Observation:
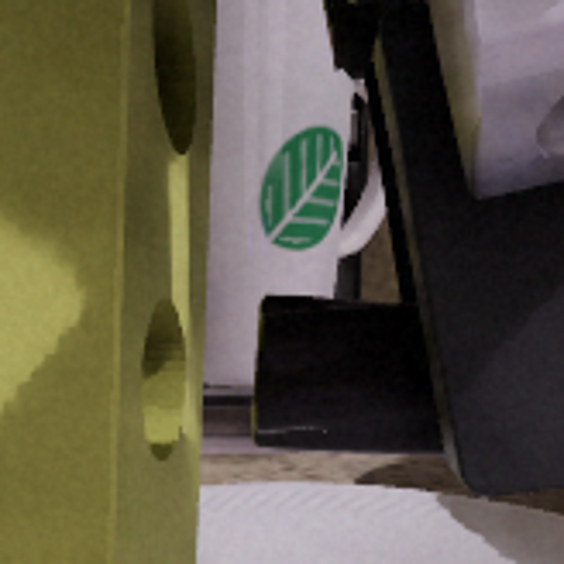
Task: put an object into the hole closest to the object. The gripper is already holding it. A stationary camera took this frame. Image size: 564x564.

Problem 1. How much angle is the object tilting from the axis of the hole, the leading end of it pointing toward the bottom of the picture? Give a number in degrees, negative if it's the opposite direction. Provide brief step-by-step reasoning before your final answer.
Leading end at (249,371)
10 mm back along its center line: (343,375)
If it were straight, that would be at (343,373)
The difference has a component of 2.5 px toward the bottom of the picture
At about 9.57 px/mm, that's 2.5 / 9.57 = 0.3 mm
Its back end leans asin(0.3 / 10) = 2° that way, so its leading end points toward the top of the picture
Answer: -2
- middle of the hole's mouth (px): (166,381)
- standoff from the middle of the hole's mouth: 9.7 mm
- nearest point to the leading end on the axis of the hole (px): (251,383)
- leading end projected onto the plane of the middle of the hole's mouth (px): (163,369)
